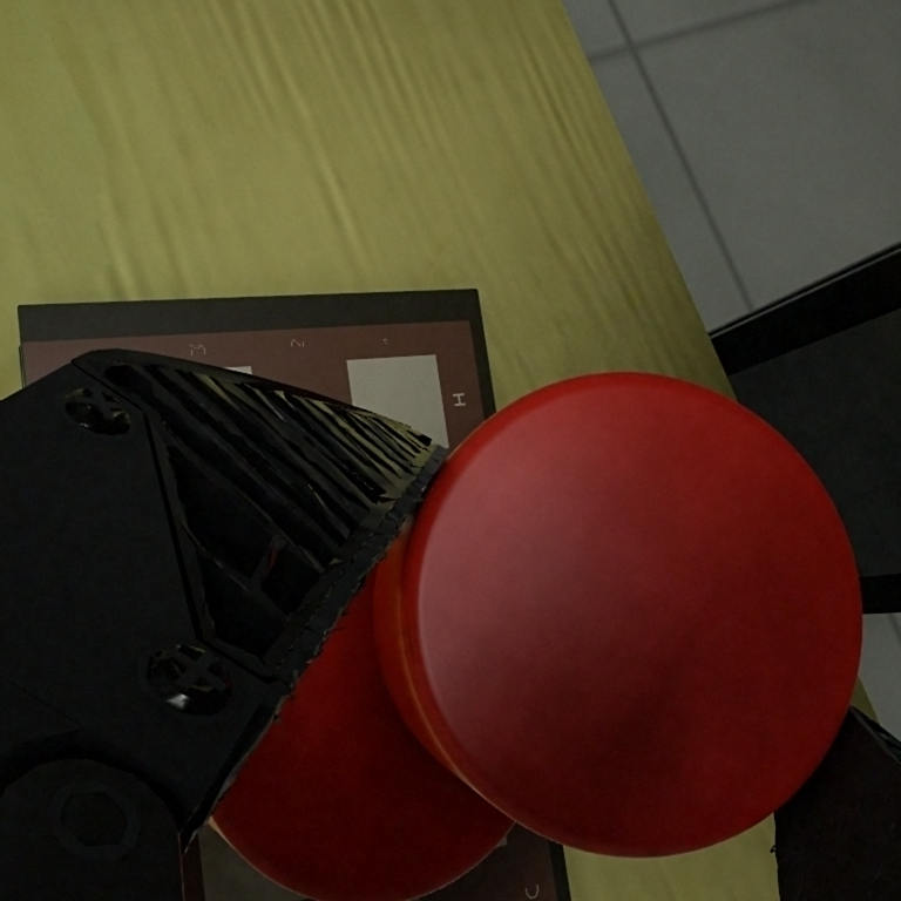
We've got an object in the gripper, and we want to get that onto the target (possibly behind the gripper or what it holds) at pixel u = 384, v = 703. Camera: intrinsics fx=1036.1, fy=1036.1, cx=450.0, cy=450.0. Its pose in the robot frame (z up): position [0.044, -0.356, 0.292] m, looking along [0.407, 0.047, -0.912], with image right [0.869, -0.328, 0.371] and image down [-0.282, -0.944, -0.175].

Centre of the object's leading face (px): [556, 611]
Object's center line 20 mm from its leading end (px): [598, 608]
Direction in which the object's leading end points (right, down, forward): [-0.17, 0.17, 0.97]
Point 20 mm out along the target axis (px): [435, 711]
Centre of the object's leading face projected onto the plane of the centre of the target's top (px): [536, 613]
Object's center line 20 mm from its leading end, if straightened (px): [629, 606]
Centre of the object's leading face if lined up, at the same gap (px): [399, 705]

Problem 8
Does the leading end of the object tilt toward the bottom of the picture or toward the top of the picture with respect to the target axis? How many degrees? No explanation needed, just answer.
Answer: 1 deg up

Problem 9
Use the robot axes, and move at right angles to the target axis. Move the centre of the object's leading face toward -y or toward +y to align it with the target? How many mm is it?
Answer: 3.6 mm -y

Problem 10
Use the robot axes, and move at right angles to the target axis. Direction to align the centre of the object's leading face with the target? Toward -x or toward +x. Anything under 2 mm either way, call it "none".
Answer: -x

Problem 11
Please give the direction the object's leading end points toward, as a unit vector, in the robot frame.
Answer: [0.20, -0.06, -0.98]

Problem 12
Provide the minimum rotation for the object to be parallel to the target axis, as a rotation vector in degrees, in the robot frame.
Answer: [4, 12, 0]

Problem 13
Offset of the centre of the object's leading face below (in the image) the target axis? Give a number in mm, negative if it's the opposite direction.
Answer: -13.3

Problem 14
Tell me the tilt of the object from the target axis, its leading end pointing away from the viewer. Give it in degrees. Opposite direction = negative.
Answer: 12

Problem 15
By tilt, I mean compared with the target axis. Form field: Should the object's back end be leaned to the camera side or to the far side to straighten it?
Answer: The back end should be leaned 12° to the far side.

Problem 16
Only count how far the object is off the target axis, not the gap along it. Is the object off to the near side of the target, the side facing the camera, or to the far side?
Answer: far

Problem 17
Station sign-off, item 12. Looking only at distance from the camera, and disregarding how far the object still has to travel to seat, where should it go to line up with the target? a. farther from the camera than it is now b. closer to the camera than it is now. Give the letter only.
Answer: b
